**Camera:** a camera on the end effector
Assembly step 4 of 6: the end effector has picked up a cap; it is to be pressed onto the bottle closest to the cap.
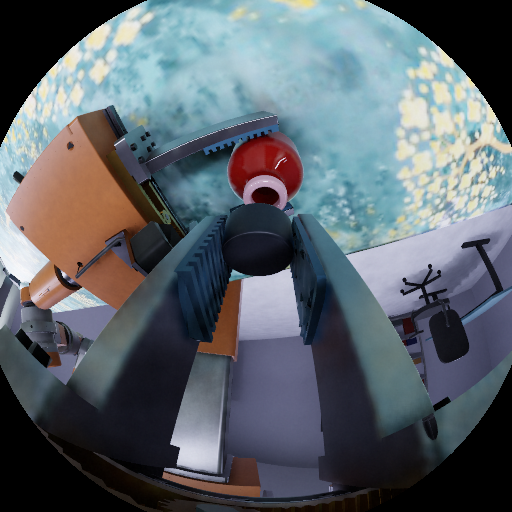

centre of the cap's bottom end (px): x=258, y=229
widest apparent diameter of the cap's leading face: 67 px
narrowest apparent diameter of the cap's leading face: 48 px
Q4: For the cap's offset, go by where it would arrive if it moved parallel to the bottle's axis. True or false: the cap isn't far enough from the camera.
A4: True
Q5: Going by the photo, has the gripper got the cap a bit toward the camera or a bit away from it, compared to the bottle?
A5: A bit toward the camera, 3.0 mm.
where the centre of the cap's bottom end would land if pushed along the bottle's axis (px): x=260, y=194
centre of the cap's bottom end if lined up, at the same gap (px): x=264, y=235
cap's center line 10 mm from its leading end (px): x=257, y=249
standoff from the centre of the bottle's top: 23.6 mm
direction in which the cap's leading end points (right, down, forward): [0.04, -0.78, 0.62]
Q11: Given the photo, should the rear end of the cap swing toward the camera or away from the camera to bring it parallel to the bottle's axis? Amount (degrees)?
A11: away, 1.1°
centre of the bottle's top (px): x=264, y=200
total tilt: 1.1°
